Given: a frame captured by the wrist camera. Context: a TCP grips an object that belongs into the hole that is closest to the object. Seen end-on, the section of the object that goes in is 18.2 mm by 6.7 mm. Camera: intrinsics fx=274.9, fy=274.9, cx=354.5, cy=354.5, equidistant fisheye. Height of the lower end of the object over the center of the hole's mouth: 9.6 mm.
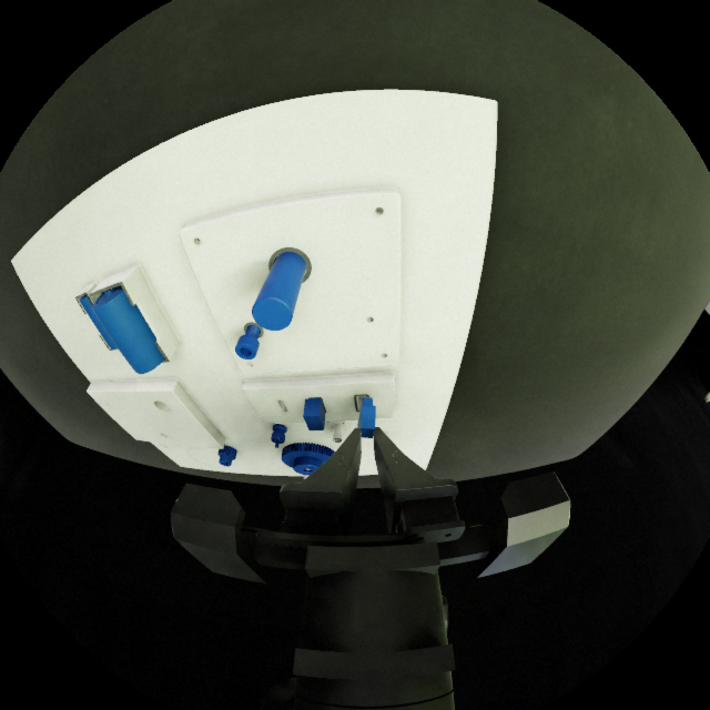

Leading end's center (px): (365, 406)
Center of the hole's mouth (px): (362, 403)
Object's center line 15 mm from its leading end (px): (366, 421)
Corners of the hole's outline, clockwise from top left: (356, 396), (366, 395), (367, 410), (358, 410)
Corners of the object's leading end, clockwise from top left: (363, 396), (372, 397), (368, 415), (359, 414)
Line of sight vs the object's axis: 44°
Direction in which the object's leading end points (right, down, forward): [0.00, -0.54, 0.84]
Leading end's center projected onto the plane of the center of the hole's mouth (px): (365, 395)
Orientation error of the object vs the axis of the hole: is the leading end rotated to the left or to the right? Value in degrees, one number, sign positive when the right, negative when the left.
0
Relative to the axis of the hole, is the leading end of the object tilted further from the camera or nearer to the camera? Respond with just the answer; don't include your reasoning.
Further
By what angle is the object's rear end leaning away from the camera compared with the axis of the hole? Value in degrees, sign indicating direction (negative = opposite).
-12
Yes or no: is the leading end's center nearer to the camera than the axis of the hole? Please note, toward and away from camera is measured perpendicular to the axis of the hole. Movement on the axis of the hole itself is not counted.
Yes
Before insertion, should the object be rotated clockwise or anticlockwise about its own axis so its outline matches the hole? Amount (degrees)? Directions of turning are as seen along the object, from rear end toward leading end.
12° anticlockwise
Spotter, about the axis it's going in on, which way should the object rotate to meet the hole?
Counterclockwise
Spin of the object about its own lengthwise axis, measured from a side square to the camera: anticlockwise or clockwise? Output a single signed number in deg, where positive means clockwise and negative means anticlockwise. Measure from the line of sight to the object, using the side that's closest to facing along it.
+11
